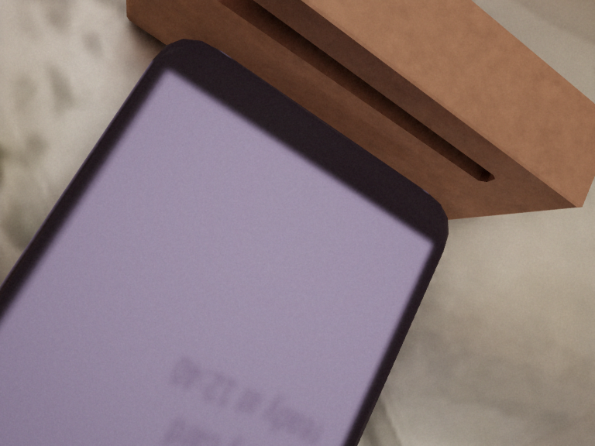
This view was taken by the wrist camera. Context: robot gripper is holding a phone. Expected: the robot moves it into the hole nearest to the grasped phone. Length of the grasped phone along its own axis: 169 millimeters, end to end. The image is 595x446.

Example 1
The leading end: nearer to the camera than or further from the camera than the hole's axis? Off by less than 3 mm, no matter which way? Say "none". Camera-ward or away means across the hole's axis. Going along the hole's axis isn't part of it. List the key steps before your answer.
Leading end at (328, 129), hole at (355, 87)
Gap along the axis ≈ 9.2 mm
Pushed straight in, it lands at (346, 95)
Its miss has a component of 10.9 px further from the camera
Scale that way ≈ 2.23 px/mm
Offset = 10.9 / 2.23 = 4.9 mm
Answer: Further
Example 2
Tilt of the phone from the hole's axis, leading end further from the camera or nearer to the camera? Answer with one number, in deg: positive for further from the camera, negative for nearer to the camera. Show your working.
If it were straight, the phone would be seen about 67° from end-on
It's seen about 65° from end-on
Its tail end leans 67 - 65 = 2° nearer to the camera, so its leading end points further from the camera
Answer: 2
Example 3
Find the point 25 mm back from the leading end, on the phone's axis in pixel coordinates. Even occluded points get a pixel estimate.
(274, 227)
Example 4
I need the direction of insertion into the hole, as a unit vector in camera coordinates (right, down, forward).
[0.47, -0.86, 0.20]
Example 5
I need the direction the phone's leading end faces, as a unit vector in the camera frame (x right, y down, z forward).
[0.46, -0.86, 0.23]
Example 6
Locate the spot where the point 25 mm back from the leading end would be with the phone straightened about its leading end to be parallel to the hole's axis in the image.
(273, 228)
